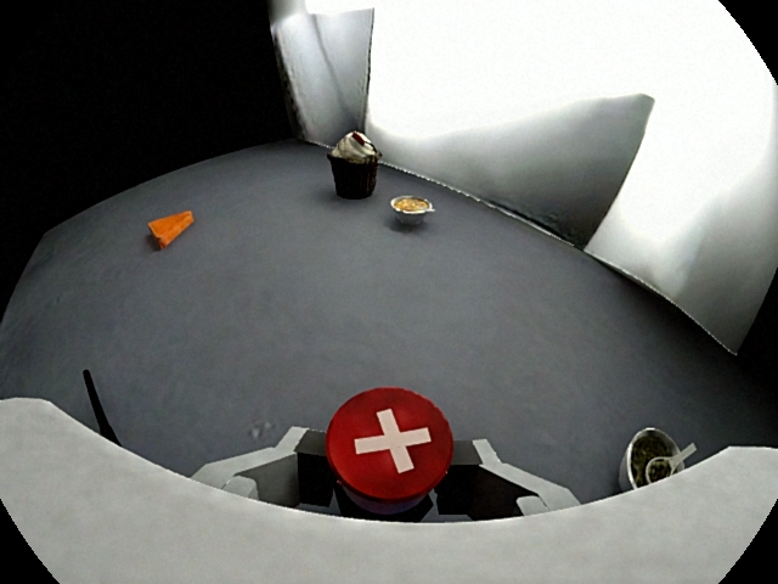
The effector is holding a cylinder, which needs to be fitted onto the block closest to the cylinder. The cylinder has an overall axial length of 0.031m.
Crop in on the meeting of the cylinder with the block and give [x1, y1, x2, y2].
[220, 324, 480, 584]
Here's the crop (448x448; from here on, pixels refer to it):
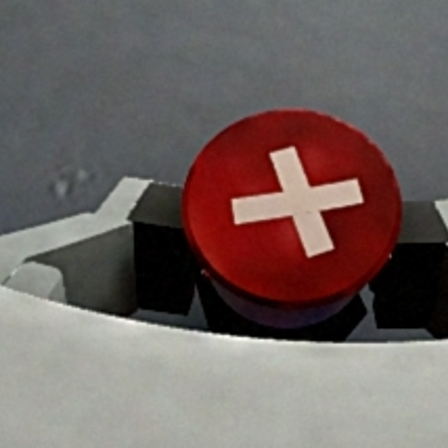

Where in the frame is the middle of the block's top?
(280, 298)

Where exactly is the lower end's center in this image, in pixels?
(286, 251)

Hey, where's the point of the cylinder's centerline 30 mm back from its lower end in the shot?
(292, 202)

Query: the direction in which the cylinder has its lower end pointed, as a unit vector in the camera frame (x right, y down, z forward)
[-0.03, 0.73, 0.68]

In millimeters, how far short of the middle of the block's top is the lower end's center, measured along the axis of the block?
Hard to tell when looking along the axis: roughly 0 to 8 mm. A look from the side would settle it.

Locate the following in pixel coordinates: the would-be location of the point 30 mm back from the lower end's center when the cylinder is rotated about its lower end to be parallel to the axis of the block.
(292, 193)

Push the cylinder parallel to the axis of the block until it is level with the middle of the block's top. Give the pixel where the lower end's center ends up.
(286, 254)

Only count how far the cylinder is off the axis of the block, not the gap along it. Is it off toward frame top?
Yes

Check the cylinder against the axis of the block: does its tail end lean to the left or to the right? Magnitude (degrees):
0°

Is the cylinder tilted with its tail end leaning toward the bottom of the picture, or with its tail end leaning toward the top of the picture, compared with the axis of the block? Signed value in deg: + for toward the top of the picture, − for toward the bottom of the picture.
-2
